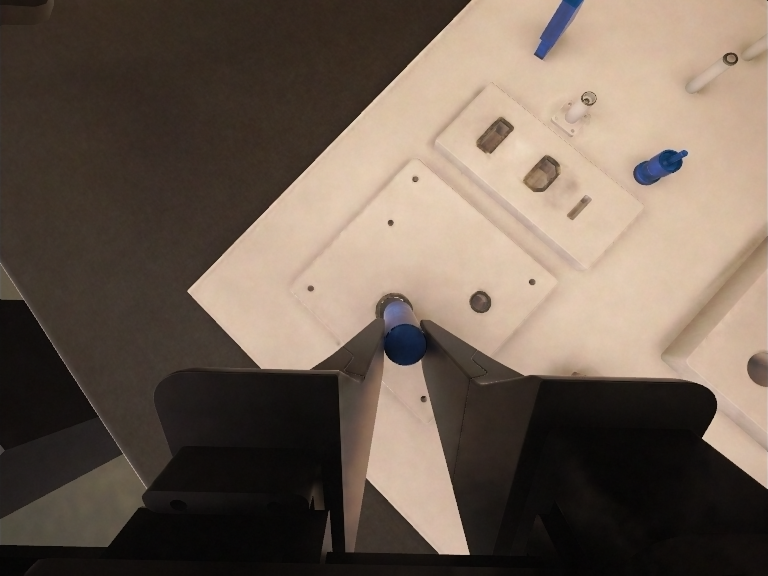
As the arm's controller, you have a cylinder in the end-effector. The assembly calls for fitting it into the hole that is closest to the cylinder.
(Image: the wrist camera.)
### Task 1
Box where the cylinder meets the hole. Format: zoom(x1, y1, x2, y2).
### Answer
zoom(360, 290, 460, 390)
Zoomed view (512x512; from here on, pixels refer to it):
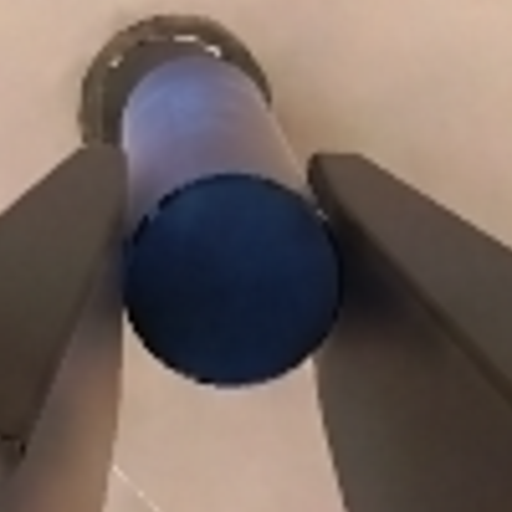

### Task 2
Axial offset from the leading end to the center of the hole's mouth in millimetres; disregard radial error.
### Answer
Unclear when looking along the axis: roughly 4 to 20 mm. A look from the side would settle it.
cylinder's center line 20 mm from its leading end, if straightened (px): x=198, y=132
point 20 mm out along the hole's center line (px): x=170, y=113

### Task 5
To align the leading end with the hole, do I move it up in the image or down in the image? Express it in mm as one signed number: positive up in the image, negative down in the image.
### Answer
1.7

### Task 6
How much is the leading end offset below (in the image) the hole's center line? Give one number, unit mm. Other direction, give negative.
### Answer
1.7
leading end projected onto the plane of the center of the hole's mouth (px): x=195, y=126
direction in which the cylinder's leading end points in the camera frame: [0.00, -0.13, 0.99]

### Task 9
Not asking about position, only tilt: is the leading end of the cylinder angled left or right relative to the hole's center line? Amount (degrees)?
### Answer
2.5 degrees left
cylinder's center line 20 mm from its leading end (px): x=207, y=177

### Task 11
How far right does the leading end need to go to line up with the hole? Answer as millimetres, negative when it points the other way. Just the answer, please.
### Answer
-2.6

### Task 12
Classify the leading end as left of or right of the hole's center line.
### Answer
right
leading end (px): x=195, y=127

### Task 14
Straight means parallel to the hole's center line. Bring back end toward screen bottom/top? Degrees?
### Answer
Toward screen top, 11.9°

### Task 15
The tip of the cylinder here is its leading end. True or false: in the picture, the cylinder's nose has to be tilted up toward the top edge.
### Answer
False
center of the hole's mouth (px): x=172, y=111
